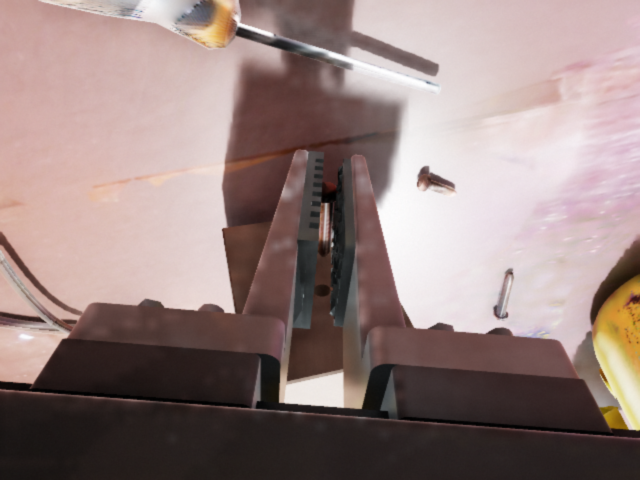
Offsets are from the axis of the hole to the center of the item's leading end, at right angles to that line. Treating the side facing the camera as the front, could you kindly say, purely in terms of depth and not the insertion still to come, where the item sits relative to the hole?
Behind it
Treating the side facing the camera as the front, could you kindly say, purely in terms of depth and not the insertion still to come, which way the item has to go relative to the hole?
Toward the front
